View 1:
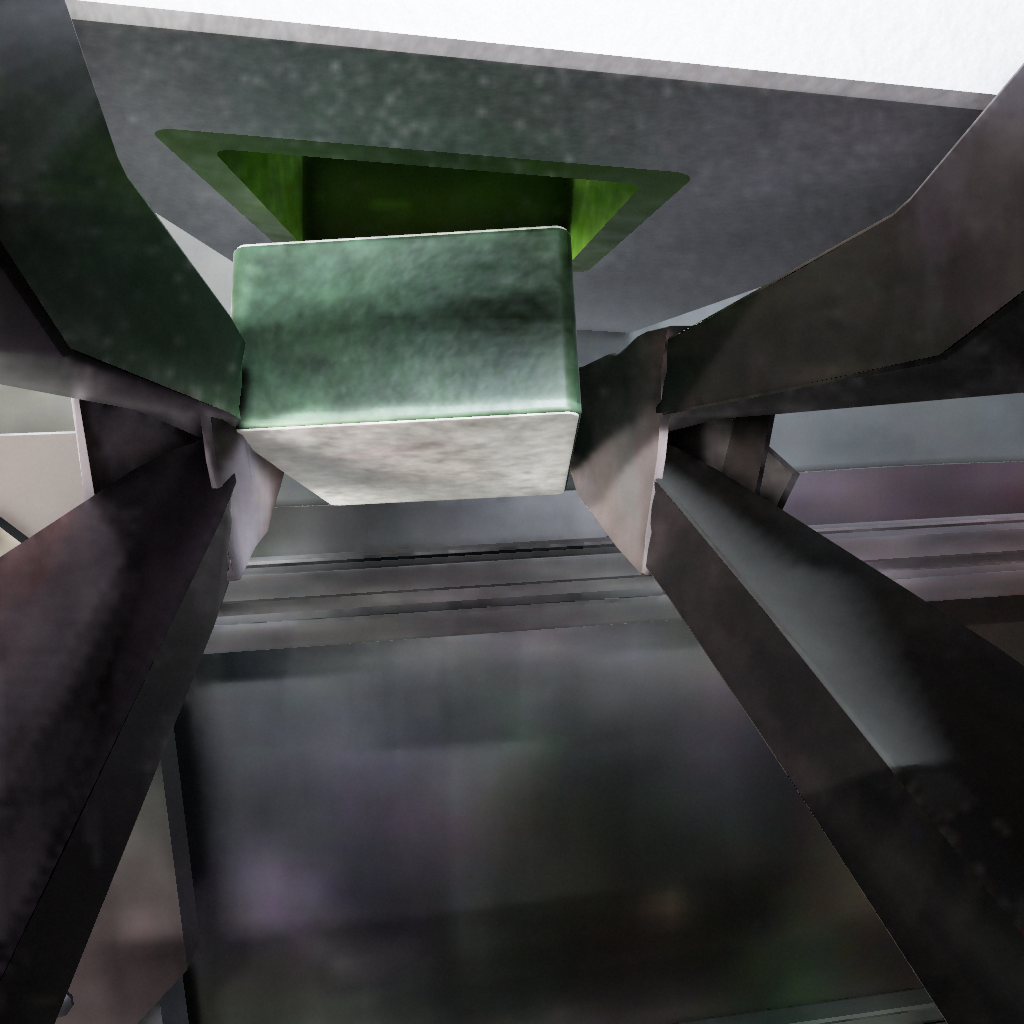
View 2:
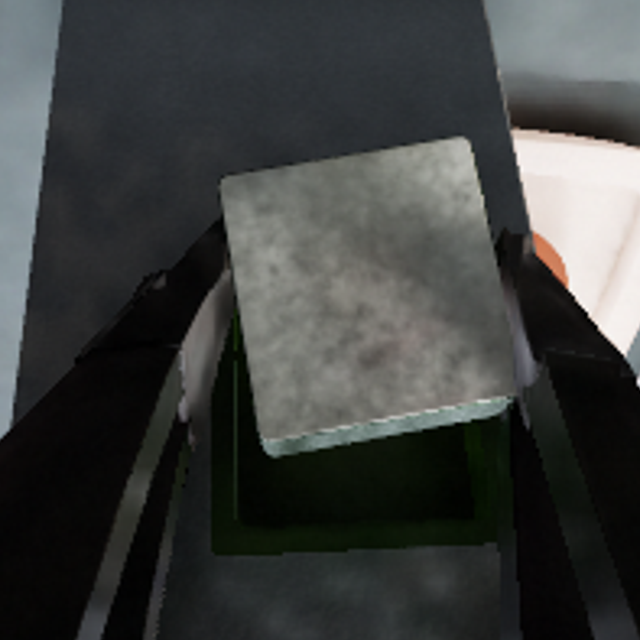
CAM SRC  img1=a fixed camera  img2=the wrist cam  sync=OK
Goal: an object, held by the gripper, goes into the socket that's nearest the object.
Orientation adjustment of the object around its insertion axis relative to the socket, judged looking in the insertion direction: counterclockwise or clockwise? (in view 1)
clockwise
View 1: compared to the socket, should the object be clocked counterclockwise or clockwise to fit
clockwise
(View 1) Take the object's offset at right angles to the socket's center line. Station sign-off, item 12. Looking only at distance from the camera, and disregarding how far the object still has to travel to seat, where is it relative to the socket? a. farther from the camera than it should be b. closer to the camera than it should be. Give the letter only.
a
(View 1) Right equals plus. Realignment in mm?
1 mm
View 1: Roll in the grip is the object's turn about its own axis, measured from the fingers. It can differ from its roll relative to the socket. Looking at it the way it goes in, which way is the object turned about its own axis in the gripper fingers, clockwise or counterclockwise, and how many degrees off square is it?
14° counterclockwise
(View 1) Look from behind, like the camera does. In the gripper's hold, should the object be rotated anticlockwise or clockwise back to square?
It should be rotated clockwise by 14 degrees.
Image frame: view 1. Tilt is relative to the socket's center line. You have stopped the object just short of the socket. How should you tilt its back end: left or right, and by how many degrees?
Left, 3°
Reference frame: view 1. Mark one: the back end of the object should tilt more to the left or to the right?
left
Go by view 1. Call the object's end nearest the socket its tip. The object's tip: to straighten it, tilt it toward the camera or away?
Toward, by 21°.
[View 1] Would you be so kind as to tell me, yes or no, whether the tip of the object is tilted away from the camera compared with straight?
Yes
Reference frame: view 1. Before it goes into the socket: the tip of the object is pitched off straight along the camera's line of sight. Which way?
Away from the lens
